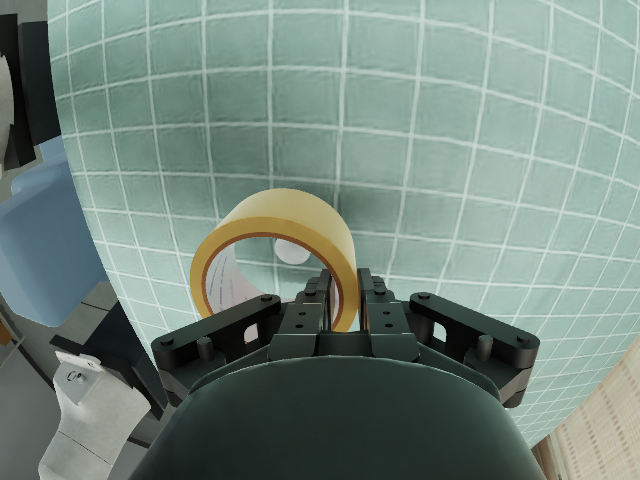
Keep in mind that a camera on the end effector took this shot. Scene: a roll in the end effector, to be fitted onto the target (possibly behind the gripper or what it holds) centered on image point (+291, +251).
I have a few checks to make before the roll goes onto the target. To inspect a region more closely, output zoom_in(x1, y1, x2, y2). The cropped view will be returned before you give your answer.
zoom_in(210, 160, 390, 340)
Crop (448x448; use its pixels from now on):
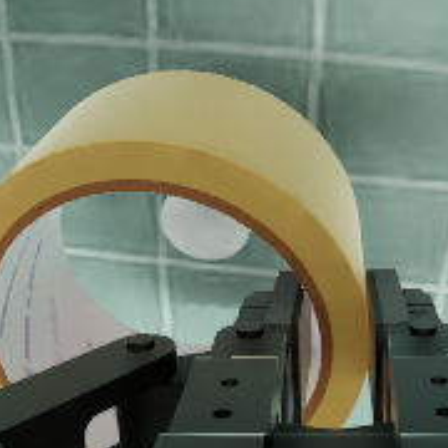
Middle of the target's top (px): (203, 226)
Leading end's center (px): (187, 236)
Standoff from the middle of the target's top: 24.0 mm
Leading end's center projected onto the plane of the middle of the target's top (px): (204, 192)

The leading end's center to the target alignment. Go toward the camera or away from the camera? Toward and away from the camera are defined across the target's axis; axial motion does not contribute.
Away

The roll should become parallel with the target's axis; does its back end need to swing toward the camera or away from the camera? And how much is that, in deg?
Away, 8°
